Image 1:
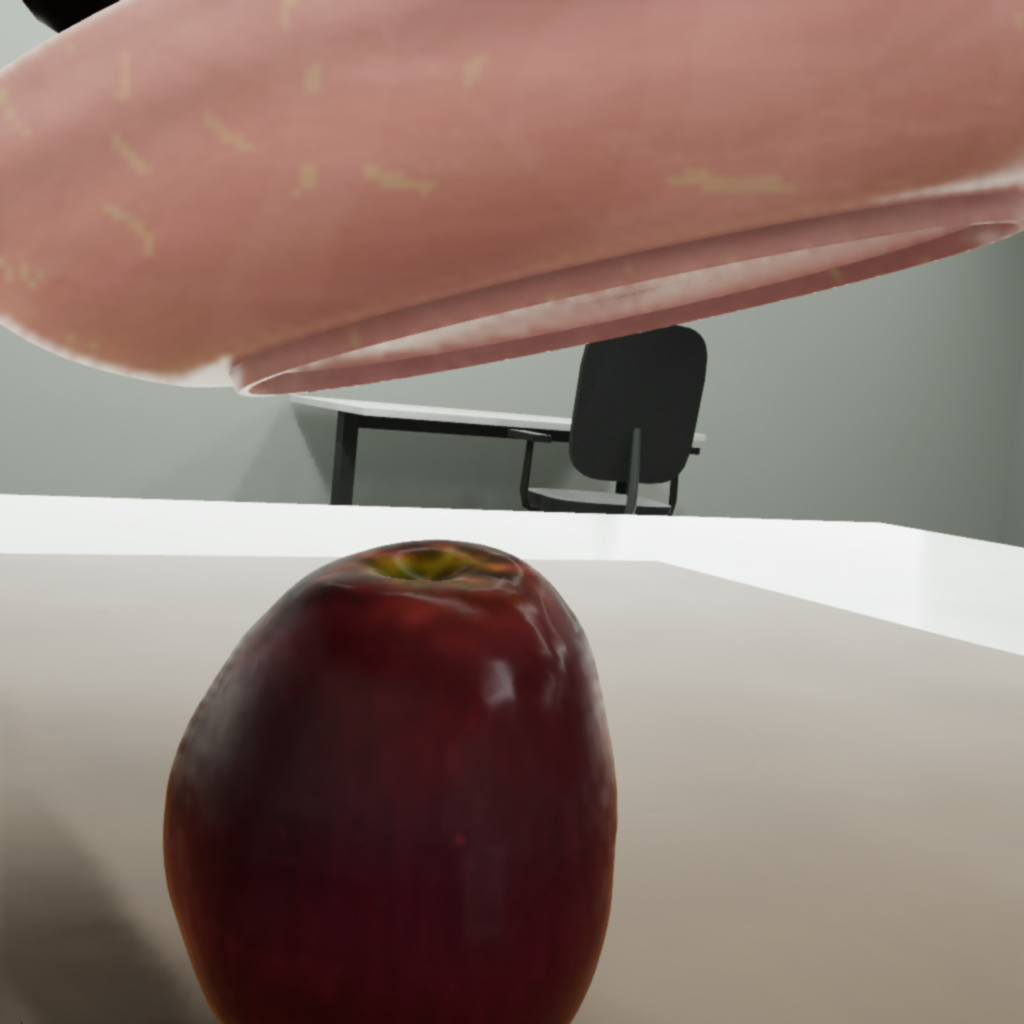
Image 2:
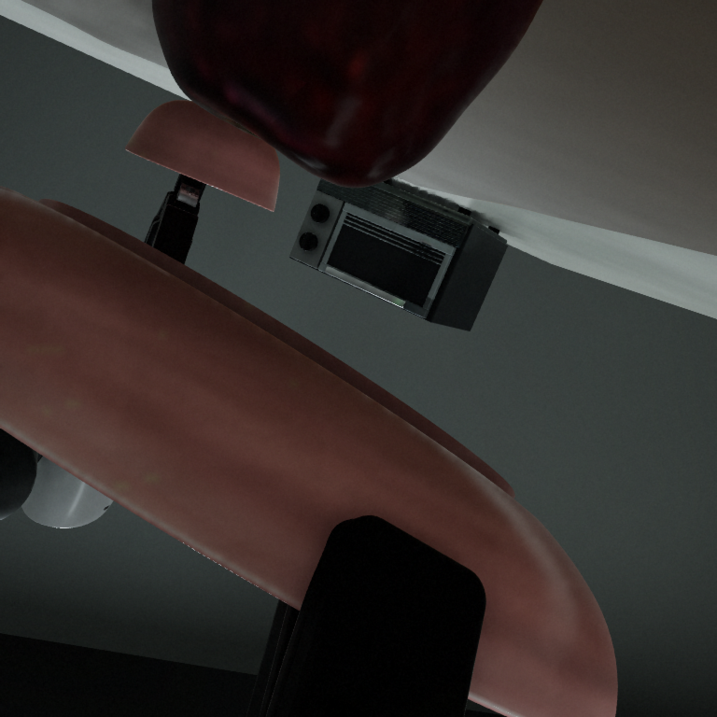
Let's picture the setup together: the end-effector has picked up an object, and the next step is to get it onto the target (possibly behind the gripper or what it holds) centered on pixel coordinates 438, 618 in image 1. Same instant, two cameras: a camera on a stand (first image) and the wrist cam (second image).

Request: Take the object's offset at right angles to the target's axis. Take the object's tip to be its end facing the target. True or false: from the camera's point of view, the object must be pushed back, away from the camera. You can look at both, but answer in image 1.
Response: False
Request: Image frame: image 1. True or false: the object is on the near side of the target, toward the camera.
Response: False
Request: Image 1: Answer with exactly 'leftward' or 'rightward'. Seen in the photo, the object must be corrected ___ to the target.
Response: leftward
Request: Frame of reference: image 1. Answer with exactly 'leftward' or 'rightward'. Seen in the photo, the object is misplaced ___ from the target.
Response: rightward
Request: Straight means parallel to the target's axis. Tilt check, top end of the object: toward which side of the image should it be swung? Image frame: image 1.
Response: Right
